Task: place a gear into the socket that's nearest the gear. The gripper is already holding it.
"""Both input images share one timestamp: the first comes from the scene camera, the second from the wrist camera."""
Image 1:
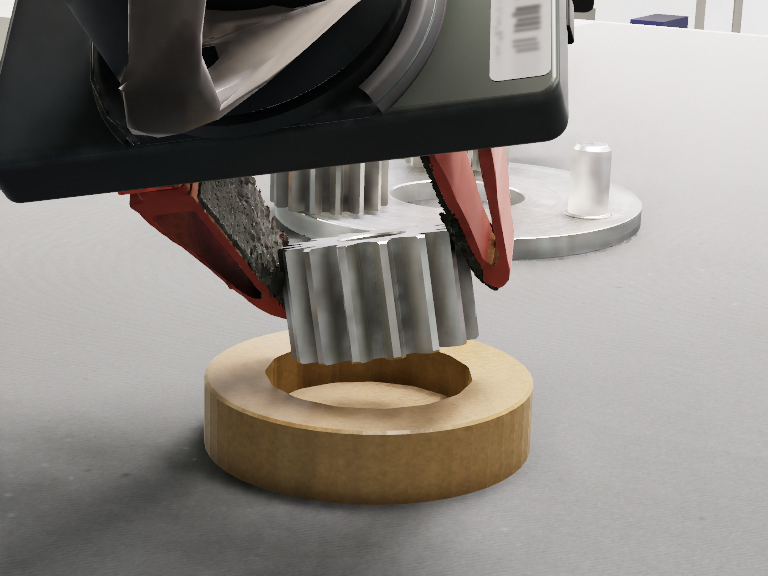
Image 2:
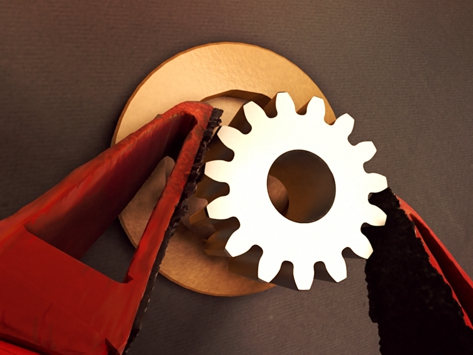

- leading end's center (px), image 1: (386, 347)
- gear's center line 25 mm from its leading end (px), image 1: (371, 237)
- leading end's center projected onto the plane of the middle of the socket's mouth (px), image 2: (250, 198)
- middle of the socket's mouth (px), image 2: (244, 169)
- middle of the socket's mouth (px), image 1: (369, 372)

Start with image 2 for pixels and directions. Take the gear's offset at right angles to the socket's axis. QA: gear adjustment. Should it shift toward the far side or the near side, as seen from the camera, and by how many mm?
Near side, 2.6 mm
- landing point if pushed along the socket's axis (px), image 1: (384, 384)
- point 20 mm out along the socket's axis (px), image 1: (371, 289)
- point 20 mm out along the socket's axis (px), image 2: (276, 169)
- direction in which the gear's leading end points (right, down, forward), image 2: [-0.25, 0.19, 0.95]

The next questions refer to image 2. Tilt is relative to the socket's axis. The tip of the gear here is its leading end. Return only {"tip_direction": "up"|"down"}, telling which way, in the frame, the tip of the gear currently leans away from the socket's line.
{"tip_direction": "down"}

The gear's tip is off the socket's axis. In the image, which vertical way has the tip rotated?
Down
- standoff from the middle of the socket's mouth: 8.9 mm

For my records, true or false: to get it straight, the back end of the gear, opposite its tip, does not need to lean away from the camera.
False

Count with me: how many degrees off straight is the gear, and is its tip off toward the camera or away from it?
8 degrees, away from the camera.
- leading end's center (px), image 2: (263, 200)

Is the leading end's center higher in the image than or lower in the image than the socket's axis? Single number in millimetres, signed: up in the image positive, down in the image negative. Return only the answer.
-8.5

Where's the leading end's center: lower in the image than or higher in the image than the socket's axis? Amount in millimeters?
lower, 8.5 mm
